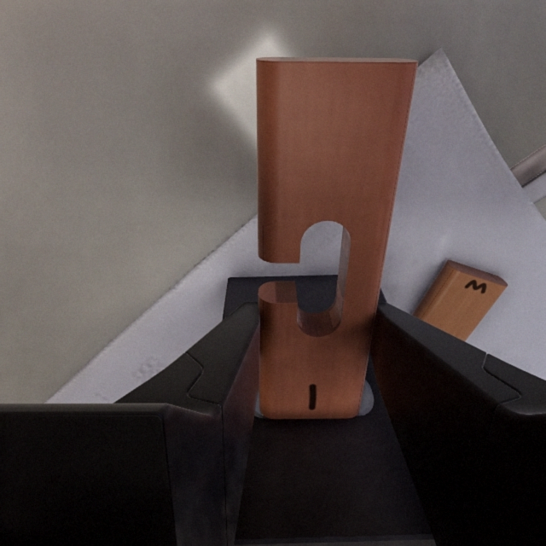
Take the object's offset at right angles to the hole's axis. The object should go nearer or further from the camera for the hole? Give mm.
Further, 5.1 mm.

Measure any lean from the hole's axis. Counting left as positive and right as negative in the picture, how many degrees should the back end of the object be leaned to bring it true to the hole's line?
2°

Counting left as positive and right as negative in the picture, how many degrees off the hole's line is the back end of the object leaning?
-2°

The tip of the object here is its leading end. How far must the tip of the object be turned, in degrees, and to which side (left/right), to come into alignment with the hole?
2 degrees, right
